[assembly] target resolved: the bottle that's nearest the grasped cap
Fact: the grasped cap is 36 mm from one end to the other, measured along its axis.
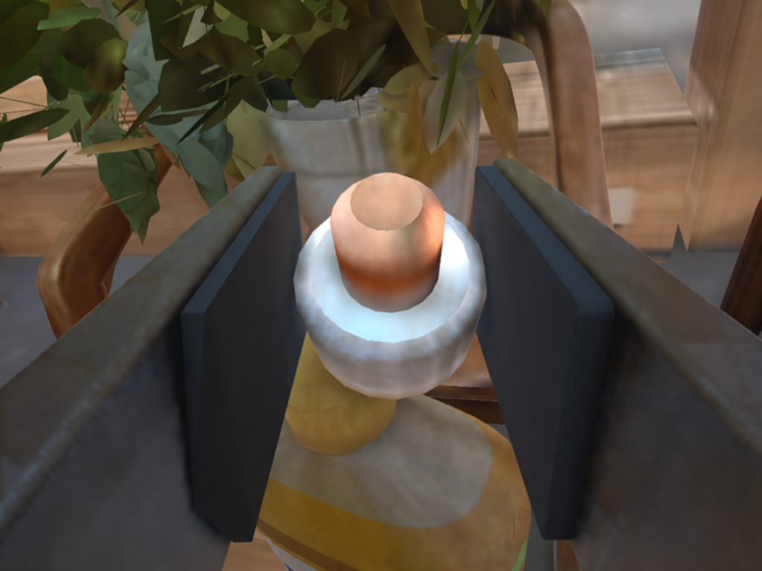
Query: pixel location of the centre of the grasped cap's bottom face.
(392, 318)

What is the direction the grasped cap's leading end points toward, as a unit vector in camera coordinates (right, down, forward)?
[0.04, 0.47, 0.88]

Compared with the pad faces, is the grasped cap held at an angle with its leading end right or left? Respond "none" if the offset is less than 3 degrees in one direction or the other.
none

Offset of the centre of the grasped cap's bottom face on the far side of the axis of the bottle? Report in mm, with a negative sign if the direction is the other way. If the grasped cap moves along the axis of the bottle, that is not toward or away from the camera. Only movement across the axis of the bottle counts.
-6

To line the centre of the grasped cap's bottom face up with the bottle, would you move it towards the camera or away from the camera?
Away

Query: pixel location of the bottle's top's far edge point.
(318, 322)

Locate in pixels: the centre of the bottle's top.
(326, 360)

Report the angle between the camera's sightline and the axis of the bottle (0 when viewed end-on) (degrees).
45

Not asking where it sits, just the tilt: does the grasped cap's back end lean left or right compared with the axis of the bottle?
Right

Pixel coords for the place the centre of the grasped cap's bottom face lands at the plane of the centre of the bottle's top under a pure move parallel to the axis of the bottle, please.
(401, 360)

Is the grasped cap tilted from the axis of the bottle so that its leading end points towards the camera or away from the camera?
Away

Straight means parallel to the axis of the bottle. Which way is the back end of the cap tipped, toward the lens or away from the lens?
Toward the lens
